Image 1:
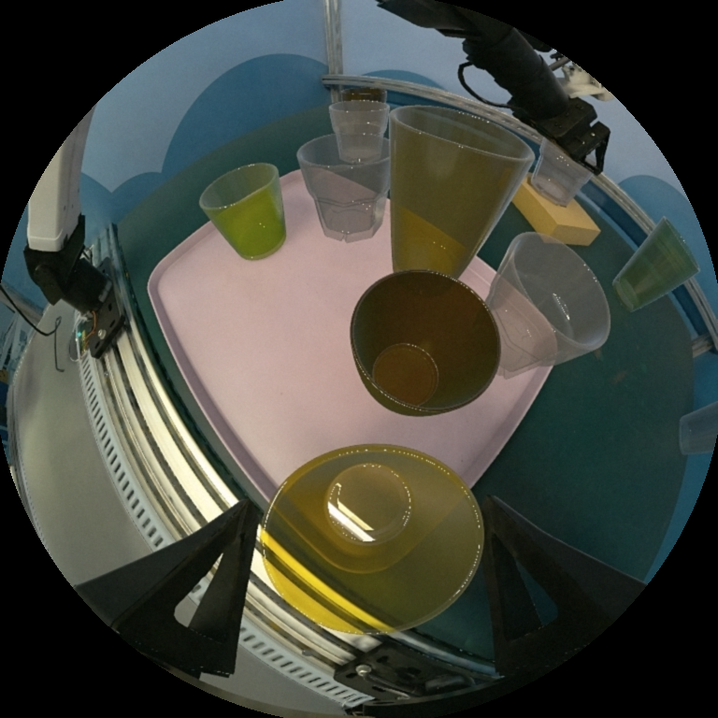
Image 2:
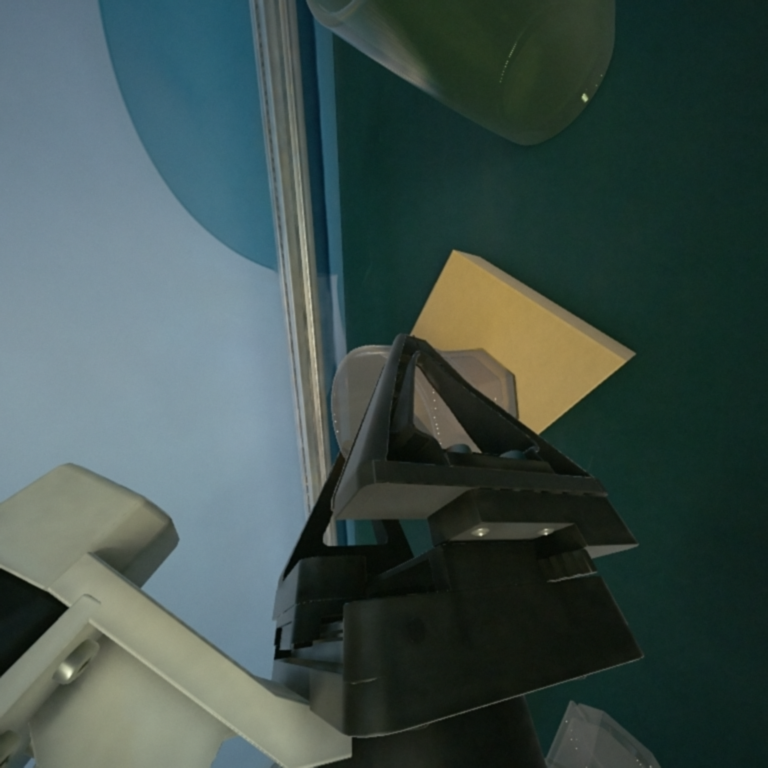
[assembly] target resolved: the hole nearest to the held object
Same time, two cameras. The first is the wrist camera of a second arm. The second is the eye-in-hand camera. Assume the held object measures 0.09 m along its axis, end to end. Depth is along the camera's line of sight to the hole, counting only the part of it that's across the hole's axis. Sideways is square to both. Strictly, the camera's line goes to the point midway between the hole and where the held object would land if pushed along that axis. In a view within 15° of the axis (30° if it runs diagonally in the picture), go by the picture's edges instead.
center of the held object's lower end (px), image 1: [549, 191]
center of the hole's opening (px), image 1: [547, 191]
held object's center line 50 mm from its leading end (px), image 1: [563, 166]
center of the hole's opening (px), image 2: [468, 396]
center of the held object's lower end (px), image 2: [470, 394]
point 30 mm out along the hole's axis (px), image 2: [444, 405]
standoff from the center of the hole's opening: 2.6 mm
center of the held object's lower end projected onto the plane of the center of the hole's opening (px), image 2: [472, 393]
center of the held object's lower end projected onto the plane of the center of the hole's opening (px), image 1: [548, 192]
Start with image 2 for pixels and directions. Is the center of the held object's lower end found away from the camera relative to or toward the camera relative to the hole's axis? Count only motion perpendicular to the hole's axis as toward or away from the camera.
toward
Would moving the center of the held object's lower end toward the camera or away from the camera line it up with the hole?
away
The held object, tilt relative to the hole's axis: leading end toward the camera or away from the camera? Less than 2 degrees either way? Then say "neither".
neither
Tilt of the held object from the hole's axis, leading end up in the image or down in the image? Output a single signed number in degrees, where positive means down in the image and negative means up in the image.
0
